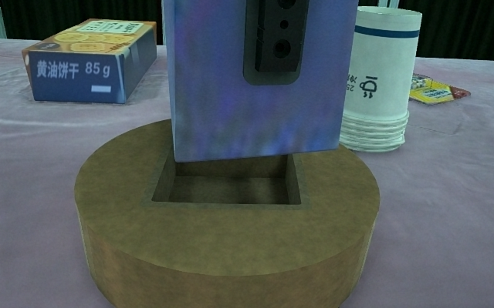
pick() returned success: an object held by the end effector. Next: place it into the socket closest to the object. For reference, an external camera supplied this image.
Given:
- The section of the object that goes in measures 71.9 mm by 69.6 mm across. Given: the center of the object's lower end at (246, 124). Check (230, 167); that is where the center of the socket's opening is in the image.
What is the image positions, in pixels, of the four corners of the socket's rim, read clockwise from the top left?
(174, 137), (289, 142), (306, 207), (150, 201)
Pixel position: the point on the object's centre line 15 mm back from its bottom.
(247, 95)
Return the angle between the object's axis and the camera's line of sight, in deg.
66 degrees
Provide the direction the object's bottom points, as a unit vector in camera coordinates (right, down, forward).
[-0.04, 0.88, 0.47]
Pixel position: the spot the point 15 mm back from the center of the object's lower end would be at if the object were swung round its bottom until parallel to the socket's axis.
(248, 95)
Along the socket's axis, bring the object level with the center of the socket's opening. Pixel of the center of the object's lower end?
(243, 179)
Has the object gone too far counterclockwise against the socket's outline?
Yes
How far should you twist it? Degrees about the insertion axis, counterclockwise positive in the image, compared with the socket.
-11
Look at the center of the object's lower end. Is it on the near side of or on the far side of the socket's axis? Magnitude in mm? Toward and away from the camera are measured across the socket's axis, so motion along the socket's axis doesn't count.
near side, 13 mm
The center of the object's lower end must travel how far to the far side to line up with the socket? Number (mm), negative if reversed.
13
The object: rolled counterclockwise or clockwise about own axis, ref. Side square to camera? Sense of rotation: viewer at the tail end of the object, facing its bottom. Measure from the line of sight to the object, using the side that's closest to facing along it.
counterclockwise
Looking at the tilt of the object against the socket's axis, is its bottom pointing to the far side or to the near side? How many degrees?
0 degrees
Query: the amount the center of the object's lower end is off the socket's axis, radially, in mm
14 mm
